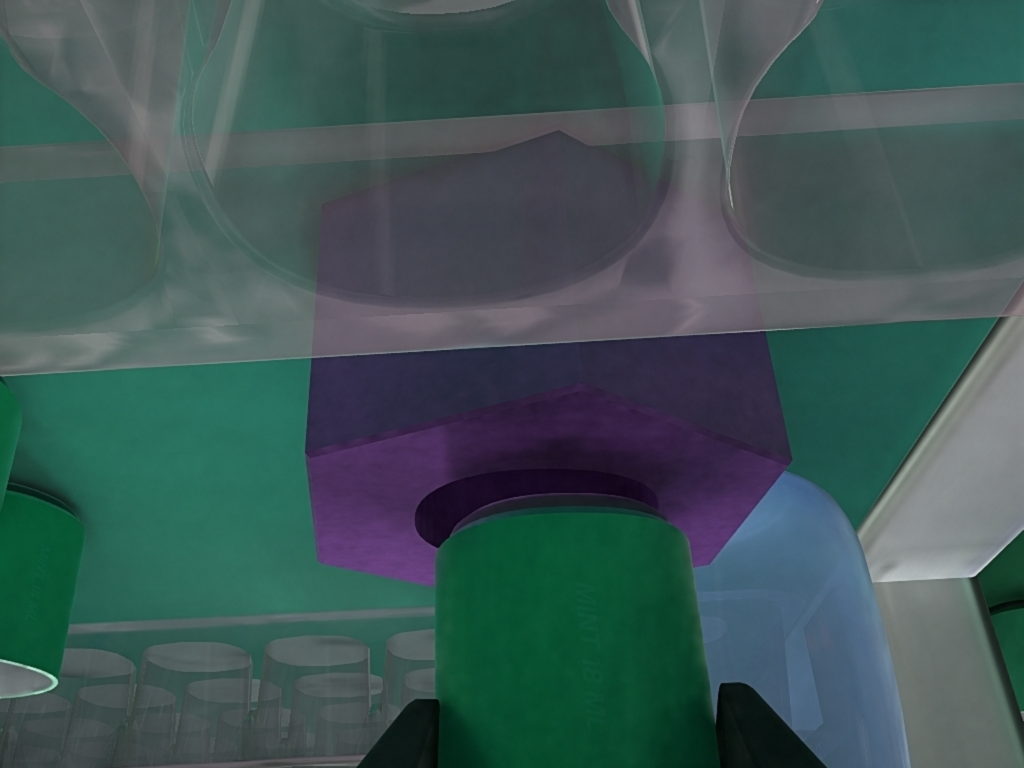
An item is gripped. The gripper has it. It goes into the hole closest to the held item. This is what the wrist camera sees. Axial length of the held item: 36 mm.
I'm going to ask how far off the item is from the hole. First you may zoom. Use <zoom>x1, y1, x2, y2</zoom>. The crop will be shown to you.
<zoom>300, 278, 790, 768</zoom>
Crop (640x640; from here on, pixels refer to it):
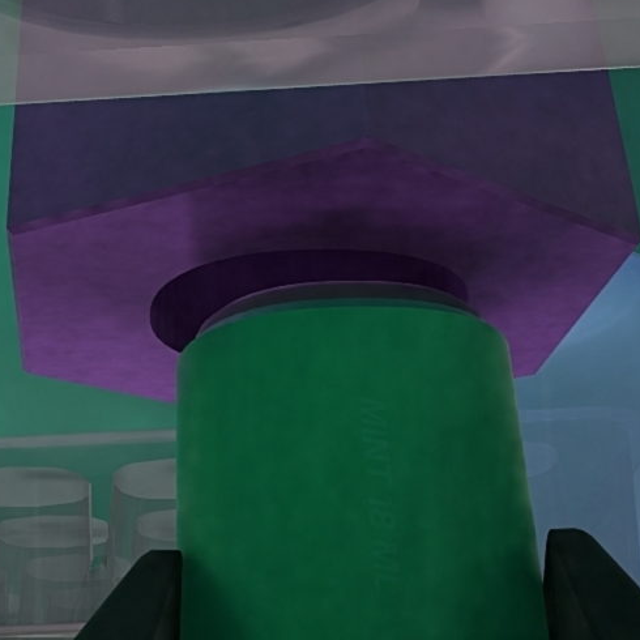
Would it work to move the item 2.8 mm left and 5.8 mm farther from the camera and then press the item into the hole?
Yes. It's already straight, so go ahead.
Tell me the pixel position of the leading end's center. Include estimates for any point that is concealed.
[337, 323]
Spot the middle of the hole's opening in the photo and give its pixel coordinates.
[308, 314]
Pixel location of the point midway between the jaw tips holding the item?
[362, 598]
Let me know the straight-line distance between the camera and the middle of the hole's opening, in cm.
13.2 cm
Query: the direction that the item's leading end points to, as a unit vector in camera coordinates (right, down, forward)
[-0.04, -0.86, 0.51]
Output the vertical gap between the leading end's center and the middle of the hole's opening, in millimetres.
3.6
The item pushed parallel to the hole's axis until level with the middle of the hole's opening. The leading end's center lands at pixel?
[335, 288]
